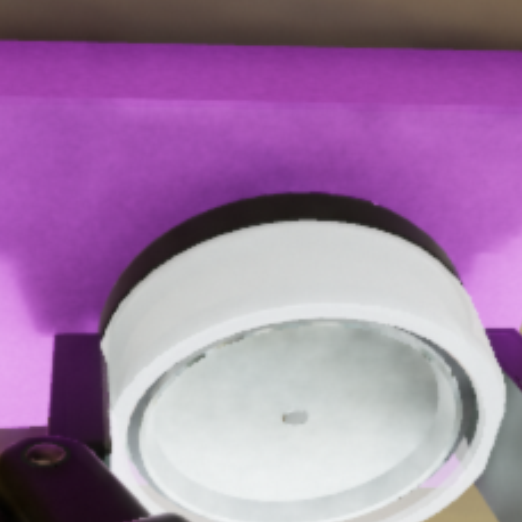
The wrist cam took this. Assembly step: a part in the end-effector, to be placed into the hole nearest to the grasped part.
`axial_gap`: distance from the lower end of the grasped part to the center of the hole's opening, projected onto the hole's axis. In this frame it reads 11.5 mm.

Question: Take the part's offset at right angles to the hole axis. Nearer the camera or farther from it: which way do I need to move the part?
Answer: Farther from it.

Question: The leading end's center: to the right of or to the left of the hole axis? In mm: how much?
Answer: left, 0.6 mm

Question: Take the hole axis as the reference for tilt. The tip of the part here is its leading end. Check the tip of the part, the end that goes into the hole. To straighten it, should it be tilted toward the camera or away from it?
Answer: Away from it

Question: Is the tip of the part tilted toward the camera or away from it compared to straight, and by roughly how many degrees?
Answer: Toward the camera, 2°
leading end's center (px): x=277, y=330
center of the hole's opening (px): x=281, y=330
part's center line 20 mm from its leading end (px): x=297, y=428
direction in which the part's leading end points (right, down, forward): [-0.02, -0.64, 0.77]
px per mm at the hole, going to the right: 5.7
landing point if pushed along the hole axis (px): x=267, y=283
